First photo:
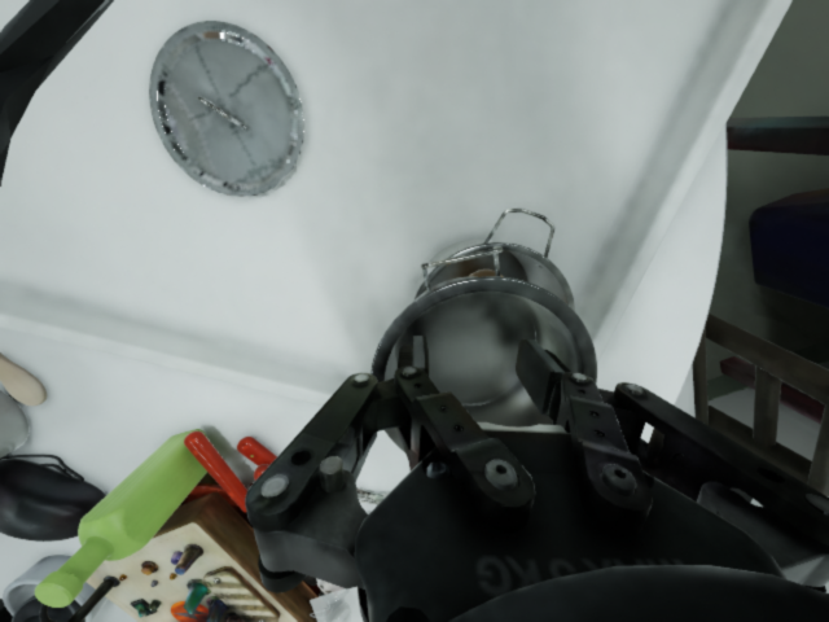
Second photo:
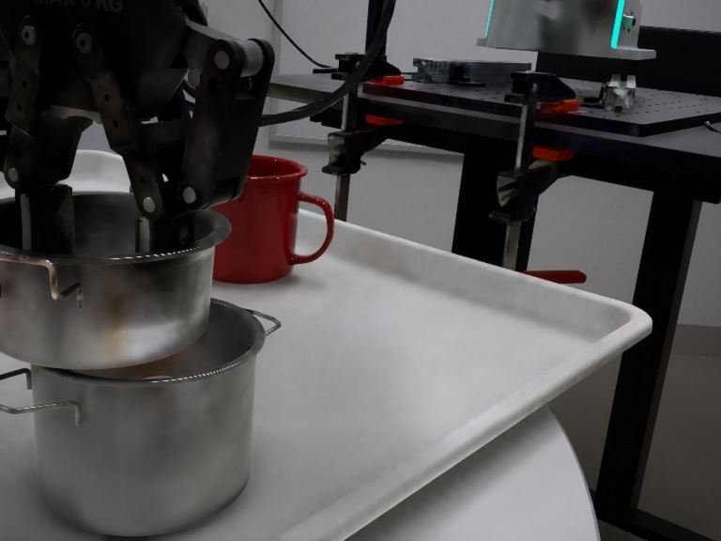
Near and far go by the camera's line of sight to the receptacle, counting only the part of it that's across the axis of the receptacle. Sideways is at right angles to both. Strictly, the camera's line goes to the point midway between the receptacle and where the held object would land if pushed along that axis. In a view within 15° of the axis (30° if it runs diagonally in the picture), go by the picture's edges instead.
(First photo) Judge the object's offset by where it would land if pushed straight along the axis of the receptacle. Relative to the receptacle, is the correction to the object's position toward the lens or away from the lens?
Toward the lens
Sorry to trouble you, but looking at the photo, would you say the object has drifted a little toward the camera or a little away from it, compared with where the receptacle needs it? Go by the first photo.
away
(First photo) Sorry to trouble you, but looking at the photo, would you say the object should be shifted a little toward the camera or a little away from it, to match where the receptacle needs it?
toward
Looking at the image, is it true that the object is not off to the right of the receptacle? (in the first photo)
Yes
